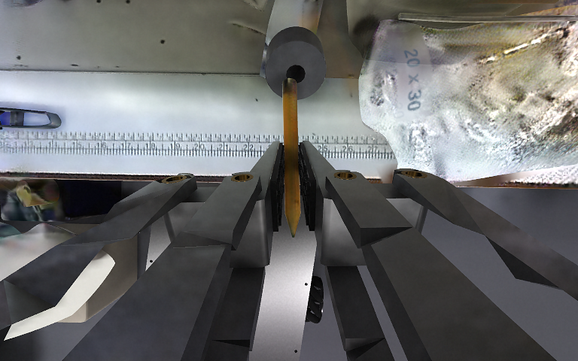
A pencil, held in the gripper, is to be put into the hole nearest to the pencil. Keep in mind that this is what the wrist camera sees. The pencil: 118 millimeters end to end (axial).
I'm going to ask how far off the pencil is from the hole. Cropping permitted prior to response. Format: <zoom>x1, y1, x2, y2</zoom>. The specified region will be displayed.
<zoom>240, 50, 340, 150</zoom>
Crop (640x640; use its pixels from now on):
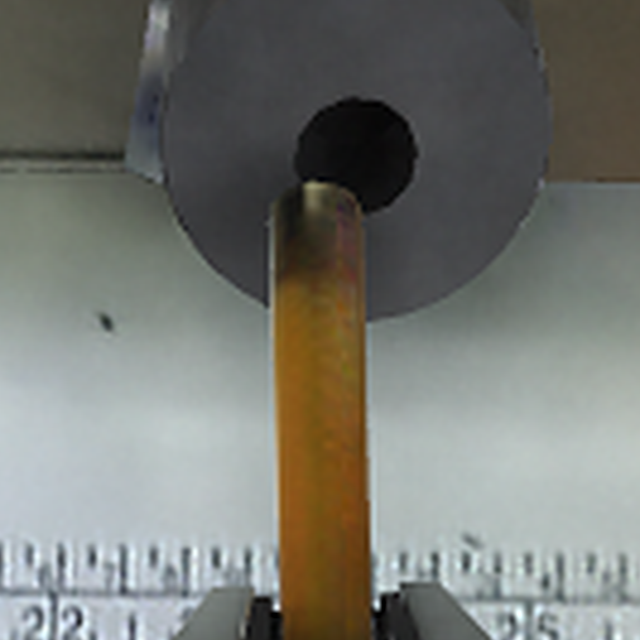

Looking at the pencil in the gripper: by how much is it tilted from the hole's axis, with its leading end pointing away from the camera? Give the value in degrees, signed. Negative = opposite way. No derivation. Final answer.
-15

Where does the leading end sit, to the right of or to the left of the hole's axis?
left

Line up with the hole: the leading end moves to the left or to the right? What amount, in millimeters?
5 mm right
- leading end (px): (315,208)
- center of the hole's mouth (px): (355,159)
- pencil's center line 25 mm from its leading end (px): (320,387)
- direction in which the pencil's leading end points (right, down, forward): [-0.02, -0.97, 0.23]
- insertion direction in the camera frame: [-0.02, -0.87, 0.49]
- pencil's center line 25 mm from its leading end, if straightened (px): (320,345)
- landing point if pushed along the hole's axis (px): (313,166)
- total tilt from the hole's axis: 16 degrees
